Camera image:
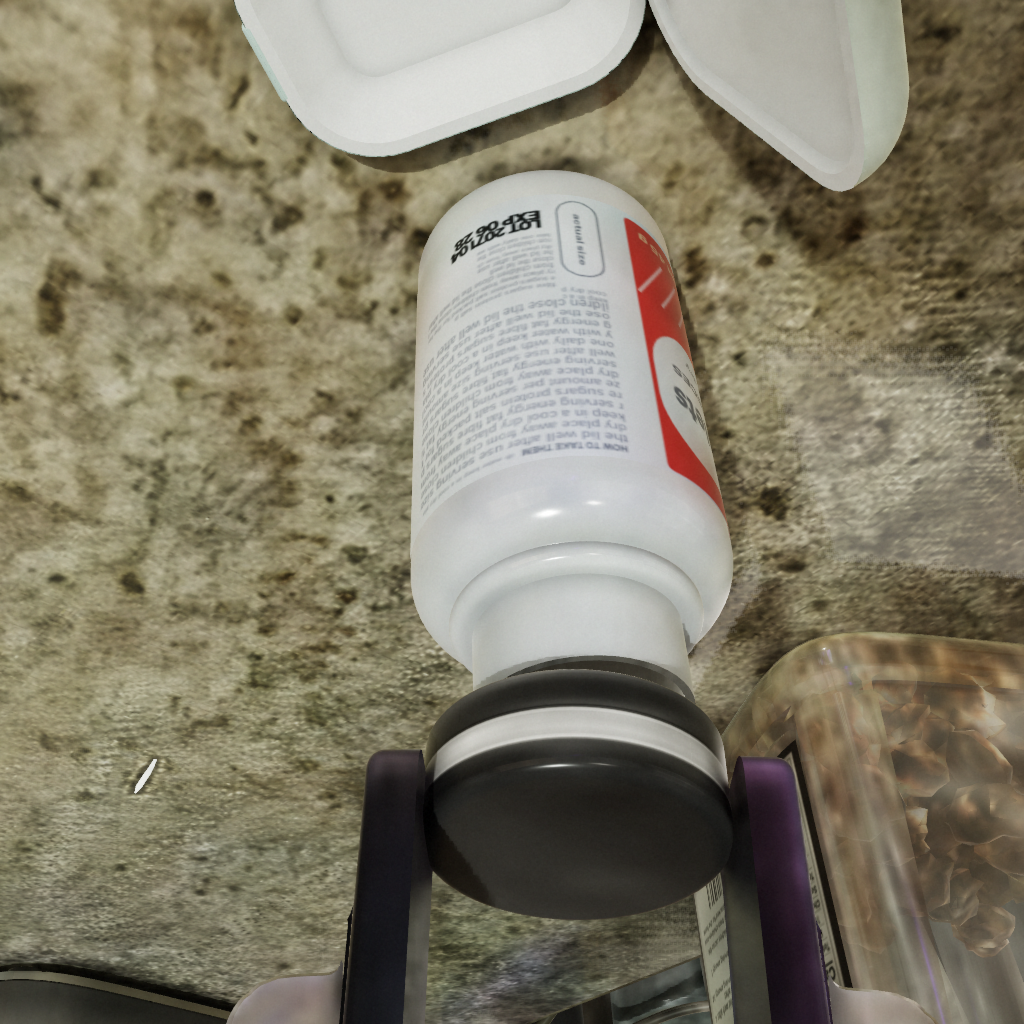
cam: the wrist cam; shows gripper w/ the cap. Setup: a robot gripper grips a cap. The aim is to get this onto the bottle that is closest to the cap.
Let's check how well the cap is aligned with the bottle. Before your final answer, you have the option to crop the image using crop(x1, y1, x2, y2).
crop(310, 480, 780, 950)
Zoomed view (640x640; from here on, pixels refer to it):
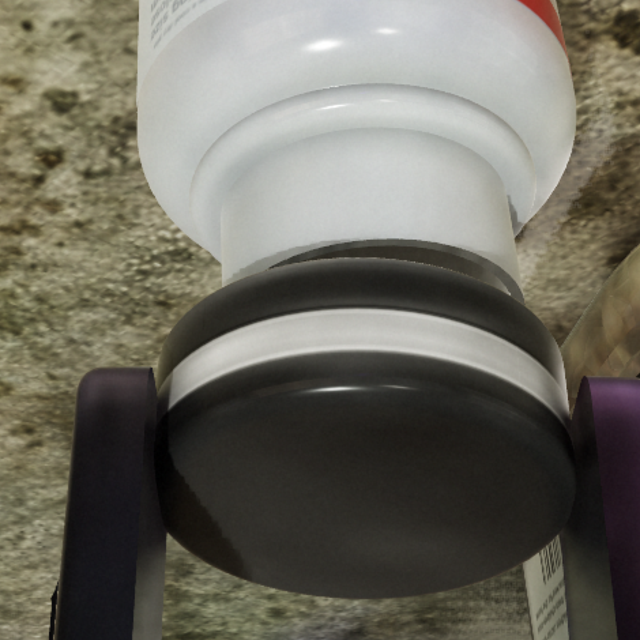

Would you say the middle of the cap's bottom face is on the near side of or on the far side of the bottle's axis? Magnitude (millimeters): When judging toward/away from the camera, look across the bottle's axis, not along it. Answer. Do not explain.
near side, 4.1 mm

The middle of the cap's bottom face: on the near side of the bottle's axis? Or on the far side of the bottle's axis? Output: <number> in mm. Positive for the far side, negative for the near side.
-4.1

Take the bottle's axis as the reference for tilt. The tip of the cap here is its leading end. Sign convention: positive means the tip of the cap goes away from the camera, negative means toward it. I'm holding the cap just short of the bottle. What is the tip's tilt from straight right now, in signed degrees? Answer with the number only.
4

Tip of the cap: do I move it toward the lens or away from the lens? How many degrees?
Toward the lens, 4°

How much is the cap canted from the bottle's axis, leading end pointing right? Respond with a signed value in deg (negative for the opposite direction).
4

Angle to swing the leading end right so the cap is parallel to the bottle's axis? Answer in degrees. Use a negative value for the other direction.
-4

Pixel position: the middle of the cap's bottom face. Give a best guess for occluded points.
[359, 376]

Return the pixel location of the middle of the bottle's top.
[373, 324]

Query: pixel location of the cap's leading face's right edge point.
[563, 371]

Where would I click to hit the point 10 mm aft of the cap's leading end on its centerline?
[360, 467]

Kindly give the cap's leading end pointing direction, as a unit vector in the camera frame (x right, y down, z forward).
[0.03, -0.71, 0.70]

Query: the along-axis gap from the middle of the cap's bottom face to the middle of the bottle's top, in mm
8.1 mm
